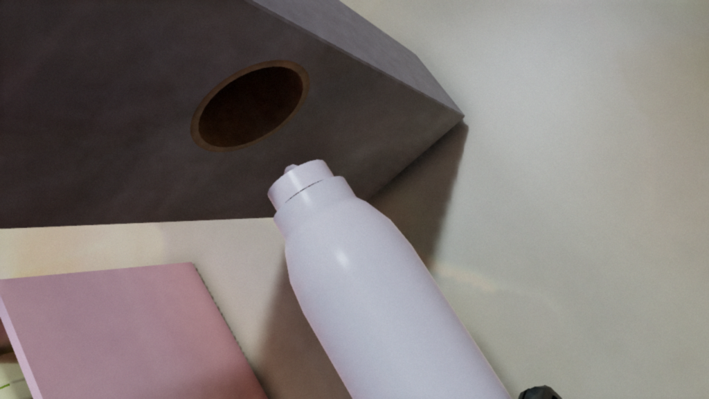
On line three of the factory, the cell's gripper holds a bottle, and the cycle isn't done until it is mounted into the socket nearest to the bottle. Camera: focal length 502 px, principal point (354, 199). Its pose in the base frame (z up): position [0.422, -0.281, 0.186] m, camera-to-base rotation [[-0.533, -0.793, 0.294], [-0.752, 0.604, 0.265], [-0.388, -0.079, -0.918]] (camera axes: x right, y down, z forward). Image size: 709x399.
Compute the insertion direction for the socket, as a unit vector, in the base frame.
[1.00, 0.00, 0.00]
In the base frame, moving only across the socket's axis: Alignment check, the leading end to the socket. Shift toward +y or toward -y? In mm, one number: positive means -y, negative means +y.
0.0
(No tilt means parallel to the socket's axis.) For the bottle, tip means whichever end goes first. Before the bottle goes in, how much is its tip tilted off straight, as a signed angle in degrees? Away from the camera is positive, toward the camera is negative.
-4°
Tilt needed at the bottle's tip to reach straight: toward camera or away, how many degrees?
Away, 4°
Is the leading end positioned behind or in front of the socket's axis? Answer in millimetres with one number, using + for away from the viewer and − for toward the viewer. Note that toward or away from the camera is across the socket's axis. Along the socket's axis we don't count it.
-0.2
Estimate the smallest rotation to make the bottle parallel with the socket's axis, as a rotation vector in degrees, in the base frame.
[0, 3, 2]
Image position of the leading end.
(288, 166)
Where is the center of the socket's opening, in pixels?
(252, 109)
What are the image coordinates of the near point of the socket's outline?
(234, 79)
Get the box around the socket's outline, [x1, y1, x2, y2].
[198, 66, 302, 146]
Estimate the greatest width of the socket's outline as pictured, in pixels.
115 px
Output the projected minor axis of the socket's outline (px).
63 px
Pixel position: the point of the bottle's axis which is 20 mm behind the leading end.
(342, 253)
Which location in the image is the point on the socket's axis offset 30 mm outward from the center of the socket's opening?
(330, 229)
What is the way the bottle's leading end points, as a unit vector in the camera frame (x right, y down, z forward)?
[-0.53, -0.82, 0.23]
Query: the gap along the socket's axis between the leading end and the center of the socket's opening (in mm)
14.8 mm
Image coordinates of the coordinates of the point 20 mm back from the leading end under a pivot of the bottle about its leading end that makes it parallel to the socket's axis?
(343, 251)
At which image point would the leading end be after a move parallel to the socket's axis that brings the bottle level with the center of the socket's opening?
(252, 109)
